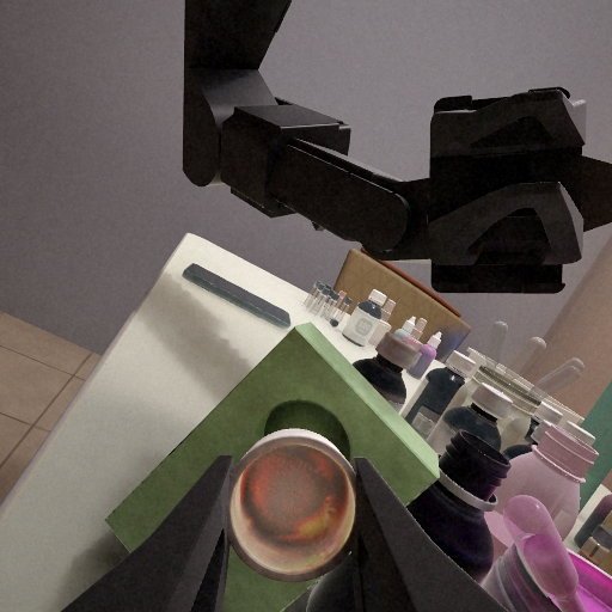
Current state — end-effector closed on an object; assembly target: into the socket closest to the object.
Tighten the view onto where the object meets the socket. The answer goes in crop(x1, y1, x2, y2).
crop(120, 290, 420, 590)
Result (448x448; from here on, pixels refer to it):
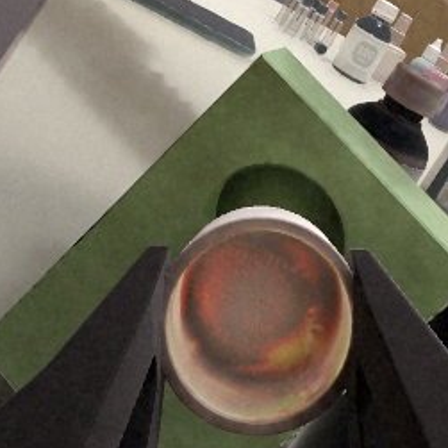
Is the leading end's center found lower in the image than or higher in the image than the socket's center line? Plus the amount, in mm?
higher, 2 mm
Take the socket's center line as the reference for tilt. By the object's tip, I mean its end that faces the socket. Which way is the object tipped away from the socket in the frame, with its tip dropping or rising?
dropping
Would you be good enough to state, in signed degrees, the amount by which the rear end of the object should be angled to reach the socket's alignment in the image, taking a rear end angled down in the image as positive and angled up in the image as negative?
+7°
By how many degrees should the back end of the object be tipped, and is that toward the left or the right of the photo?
15°, toward the left.
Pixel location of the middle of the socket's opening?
[271, 237]
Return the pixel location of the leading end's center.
[259, 292]
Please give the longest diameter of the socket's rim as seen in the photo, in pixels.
152 px
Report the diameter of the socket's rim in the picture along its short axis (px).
138 px
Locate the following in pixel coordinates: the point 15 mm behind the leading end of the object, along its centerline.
[259, 323]
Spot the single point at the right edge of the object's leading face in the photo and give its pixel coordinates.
[345, 295]
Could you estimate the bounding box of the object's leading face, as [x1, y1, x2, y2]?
[173, 205, 345, 382]
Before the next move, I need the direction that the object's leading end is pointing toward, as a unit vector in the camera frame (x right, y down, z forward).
[-0.02, 0.10, 0.99]
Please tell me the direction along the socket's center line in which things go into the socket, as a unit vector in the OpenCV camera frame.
[0.25, -0.03, 0.97]
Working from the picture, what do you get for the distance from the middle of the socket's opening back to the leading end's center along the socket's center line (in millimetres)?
33 mm
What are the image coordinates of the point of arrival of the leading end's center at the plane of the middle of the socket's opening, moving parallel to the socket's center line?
[303, 228]
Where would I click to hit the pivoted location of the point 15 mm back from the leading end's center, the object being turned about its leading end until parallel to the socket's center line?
[230, 335]
